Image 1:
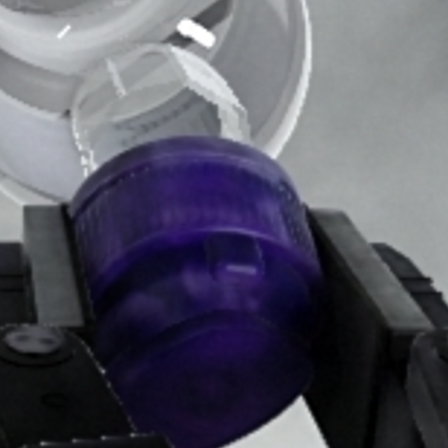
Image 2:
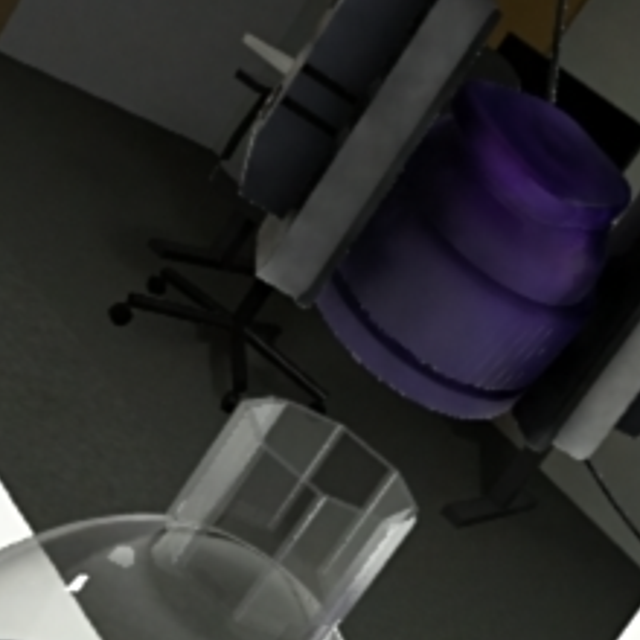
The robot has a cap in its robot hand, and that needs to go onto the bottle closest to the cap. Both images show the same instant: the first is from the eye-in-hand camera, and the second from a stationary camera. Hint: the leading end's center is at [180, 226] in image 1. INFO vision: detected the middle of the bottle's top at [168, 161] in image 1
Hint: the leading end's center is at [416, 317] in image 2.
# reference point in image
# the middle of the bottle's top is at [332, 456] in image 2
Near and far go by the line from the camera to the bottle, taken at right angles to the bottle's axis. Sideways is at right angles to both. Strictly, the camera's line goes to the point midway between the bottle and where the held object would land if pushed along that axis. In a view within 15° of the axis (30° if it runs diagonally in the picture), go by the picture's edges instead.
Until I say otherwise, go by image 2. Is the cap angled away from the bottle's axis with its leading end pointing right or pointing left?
Left

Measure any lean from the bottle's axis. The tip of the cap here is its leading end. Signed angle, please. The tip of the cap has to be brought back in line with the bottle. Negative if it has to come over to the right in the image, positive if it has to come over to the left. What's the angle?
-4°

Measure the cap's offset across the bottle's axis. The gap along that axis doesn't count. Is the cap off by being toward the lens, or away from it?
Toward the lens, 1 mm.

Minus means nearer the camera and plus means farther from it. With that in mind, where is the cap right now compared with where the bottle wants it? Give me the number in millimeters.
-1 mm

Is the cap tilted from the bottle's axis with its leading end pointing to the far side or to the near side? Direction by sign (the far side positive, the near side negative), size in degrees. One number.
18

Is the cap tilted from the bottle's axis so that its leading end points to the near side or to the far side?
Far side
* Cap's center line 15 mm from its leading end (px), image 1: [197, 309]
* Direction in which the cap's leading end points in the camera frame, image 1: [0.01, -0.62, 0.79]
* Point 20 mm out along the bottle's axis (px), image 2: [420, 332]
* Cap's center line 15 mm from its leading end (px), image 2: [488, 232]
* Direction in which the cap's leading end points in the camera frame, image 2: [-0.60, 0.64, 0.49]
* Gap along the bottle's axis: 21 mm
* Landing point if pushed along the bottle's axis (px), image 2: [320, 452]
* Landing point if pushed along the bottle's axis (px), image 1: [156, 167]

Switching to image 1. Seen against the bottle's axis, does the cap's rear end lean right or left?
Left

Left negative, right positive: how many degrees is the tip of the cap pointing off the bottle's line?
8°
